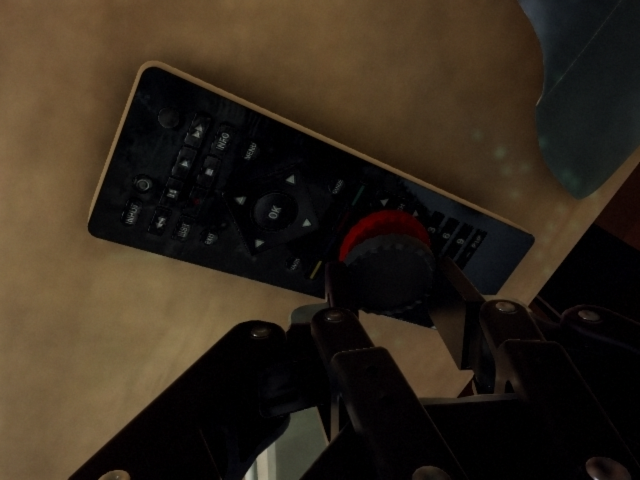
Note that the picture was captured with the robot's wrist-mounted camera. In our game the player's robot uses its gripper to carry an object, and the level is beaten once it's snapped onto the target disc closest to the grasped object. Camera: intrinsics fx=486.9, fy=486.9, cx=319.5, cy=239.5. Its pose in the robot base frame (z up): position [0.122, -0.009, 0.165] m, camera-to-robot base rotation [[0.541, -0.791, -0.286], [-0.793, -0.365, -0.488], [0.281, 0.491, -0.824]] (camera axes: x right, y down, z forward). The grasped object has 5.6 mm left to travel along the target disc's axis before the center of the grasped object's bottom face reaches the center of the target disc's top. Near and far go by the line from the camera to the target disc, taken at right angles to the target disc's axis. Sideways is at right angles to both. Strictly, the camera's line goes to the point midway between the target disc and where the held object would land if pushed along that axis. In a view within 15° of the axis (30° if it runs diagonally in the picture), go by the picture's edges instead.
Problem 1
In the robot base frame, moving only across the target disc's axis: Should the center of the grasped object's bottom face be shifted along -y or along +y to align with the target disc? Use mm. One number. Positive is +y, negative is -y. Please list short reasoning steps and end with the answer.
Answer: Move right ≈ 2.9 mm, along [0.93, -0.38, 0.00]
Move farther from the camera ≈ 1.1 mm, along [-0.38, -0.93, 0.00]
y: 2.9 × -0.38 + 1.1 × -0.93 = -2.1 mm
Final answer: -2.1
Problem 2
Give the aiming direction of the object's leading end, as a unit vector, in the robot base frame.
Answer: [0.25, -0.10, -0.96]
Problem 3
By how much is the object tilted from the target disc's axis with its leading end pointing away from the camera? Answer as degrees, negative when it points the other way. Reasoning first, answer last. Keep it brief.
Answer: Leading end at (386, 269)
10 mm back along its center line: (391, 290)
If it were straight, that would be at (398, 286)
The difference has a component of 0.0 px farther from the camera
At about 2.23 px/mm, that's 0.0 / 2.23 = 0.0 mm
Its tail end leans asin(0.0 / 10) = 0° that way
Final answer: 0
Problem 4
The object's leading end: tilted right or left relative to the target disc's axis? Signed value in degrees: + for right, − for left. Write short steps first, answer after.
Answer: Leading end at (386, 269)
10 mm back along its center line: (391, 290)
If it were straight, that would be at (398, 286)
The difference has a component of 8.2 px left
At about 3.06 px/mm, that's 8.2 / 3.06 = 2.7 mm
Its tail end leans asin(2.7 / 10) = 16° that way, so its leading end points right
Final answer: +16
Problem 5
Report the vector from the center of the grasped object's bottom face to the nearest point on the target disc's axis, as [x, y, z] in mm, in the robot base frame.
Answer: [2.2, -2.1, 0.0]
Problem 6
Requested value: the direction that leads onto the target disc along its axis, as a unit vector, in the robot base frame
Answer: [0.00, 0.00, -1.00]
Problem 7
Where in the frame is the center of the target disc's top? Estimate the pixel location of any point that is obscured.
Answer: (388, 258)
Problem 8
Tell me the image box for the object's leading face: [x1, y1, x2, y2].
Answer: [339, 232, 434, 302]
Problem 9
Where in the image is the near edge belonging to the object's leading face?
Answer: (363, 239)
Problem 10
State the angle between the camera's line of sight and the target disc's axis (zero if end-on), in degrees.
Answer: 41°
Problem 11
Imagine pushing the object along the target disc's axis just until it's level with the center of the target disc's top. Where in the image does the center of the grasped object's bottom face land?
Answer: (380, 261)
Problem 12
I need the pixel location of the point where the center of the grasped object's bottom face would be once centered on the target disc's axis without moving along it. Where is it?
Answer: (394, 266)
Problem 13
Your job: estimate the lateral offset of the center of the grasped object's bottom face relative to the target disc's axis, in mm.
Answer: 3.1 mm
